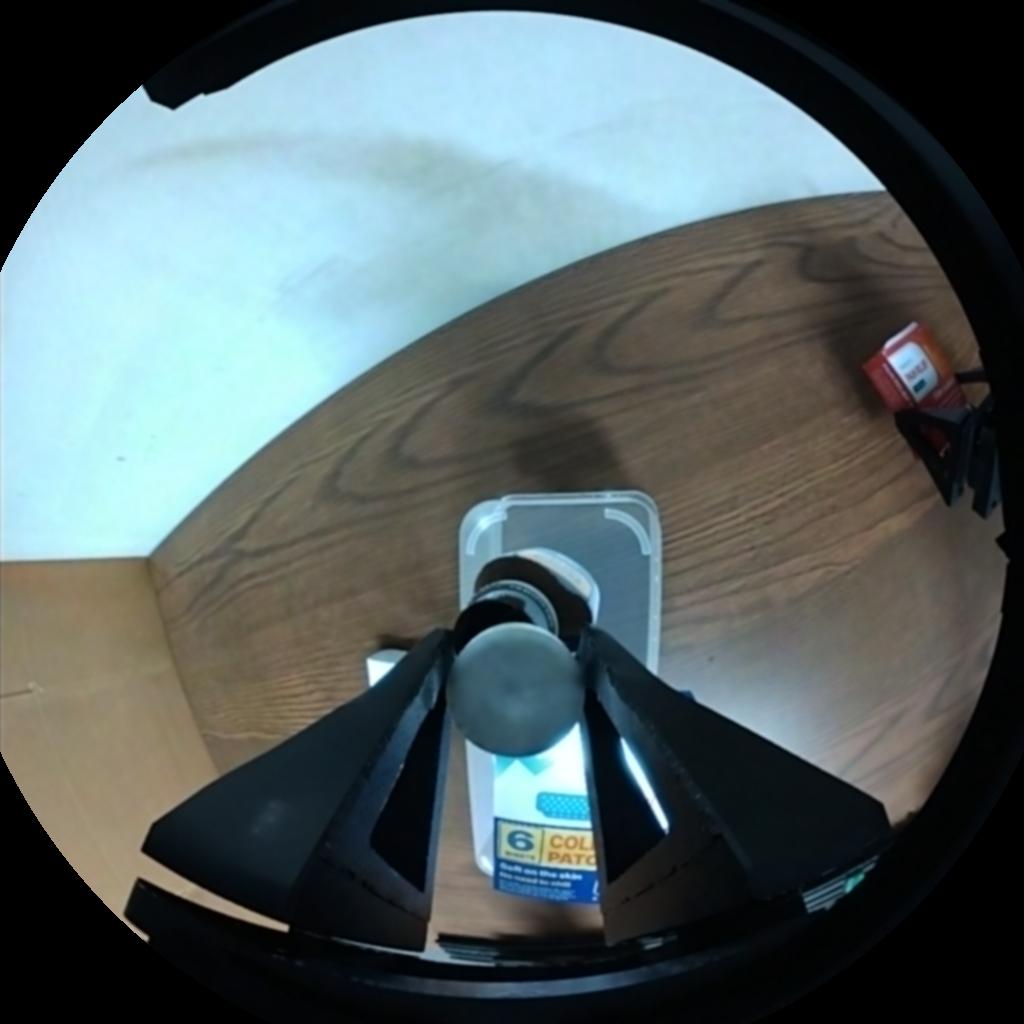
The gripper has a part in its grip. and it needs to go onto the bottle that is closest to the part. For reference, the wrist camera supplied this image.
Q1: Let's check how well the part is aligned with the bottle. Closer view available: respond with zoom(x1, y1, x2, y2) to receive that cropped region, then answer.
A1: zoom(360, 570, 590, 800)
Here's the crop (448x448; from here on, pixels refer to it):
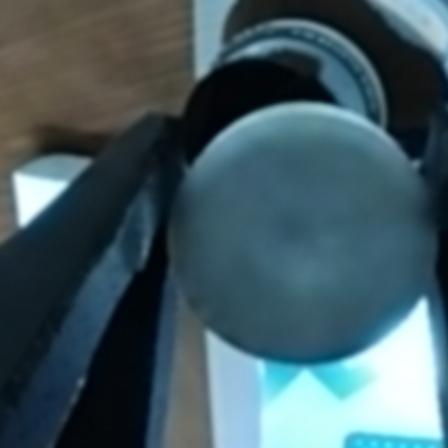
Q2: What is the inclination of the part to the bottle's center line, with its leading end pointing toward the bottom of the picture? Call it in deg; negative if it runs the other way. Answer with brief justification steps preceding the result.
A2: Leading end at [303, 219]
10 mm back along its center line: [303, 236]
If it were straight, that would be at [280, 250]
The difference has a component of 15.1 px toward the top of the picture
At about 7.64 px/mm, that's 15.1 / 7.64 = 2.0 mm
Its back end leans asin(2.0 / 10) = 12° that way, so its leading end points toward the bottom of the picture
Final answer: 12
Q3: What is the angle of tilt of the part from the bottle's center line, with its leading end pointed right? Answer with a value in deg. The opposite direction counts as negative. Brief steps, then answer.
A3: Leading end at [303, 219]
10 mm back along its center line: [303, 236]
If it were straight, that would be at [280, 250]
The difference has a component of 21.0 px right
At about 8.47 px/mm, that's 21.0 / 8.47 = 2.5 mm
Its back end leans asin(2.5 / 10) = 14° that way, so its leading end points left
Final answer: -14
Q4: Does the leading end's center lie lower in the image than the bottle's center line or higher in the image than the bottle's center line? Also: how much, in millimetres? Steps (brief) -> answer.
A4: Leading end at [303, 219], bottle at [259, 142]
Gap along the axis ≈ 9.0 mm
Pushed straight on, it lands at [319, 195]
Its miss has a component of 46.8 px toward the bottom of the picture
Scale that way ≈ 6.68 px/mm
Offset = 46.8 / 6.68 = 7.0 mm
Final answer: lower, 7.0 mm
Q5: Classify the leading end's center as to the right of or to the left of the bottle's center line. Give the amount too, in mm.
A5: right, 8.7 mm
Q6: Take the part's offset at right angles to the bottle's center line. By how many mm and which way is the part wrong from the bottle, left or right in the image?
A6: 8.7 mm right
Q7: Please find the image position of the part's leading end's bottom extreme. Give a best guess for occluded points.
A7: [302, 328]
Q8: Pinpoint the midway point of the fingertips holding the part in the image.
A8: [301, 146]
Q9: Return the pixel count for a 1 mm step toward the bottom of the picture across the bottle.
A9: 6.8
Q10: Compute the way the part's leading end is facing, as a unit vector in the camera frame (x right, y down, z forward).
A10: [0.01, 0.23, 0.97]
